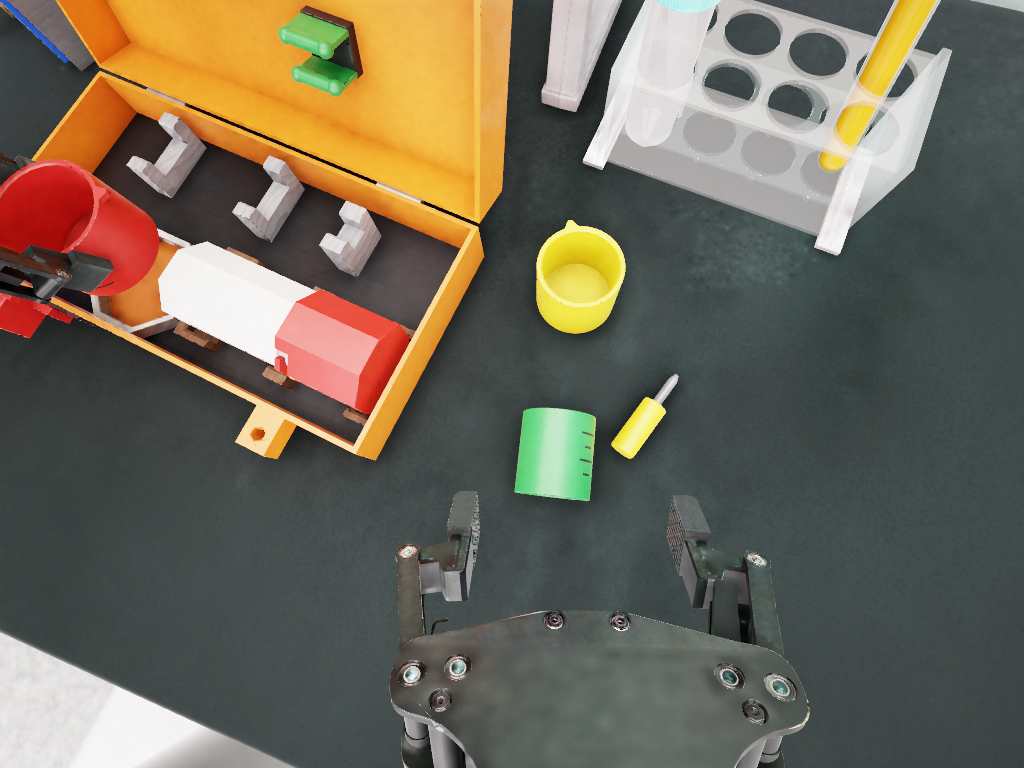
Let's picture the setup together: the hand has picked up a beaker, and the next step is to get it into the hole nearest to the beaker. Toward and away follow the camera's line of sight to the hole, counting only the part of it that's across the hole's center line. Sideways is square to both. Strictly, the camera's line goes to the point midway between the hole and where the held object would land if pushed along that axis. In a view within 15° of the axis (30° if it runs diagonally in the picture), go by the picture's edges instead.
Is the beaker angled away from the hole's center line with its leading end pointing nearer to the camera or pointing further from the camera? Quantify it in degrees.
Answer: further, 1°

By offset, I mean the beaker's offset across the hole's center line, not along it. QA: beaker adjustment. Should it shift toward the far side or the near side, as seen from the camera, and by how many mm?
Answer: Far side, 3.1 mm

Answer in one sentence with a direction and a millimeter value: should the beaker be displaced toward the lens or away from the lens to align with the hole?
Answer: It should be displaced 3.1 mm away from the lens.

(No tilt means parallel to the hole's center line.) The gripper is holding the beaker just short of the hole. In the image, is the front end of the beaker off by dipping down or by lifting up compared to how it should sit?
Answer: up

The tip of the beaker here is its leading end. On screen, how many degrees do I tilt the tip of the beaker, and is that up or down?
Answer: 2°, down

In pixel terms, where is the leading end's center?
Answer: [111, 249]

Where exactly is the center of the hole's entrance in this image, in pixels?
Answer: [141, 278]

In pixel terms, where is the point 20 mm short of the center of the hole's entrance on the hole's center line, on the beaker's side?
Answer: [116, 263]

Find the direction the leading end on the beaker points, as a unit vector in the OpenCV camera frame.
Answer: [0.04, 0.20, 0.98]

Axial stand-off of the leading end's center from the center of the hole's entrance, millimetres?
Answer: 30.9 mm

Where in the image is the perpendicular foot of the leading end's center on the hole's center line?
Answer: [101, 255]

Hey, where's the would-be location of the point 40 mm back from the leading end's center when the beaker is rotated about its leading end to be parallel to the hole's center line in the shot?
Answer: [46, 210]

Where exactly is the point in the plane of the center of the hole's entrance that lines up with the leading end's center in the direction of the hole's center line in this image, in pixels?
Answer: [150, 273]
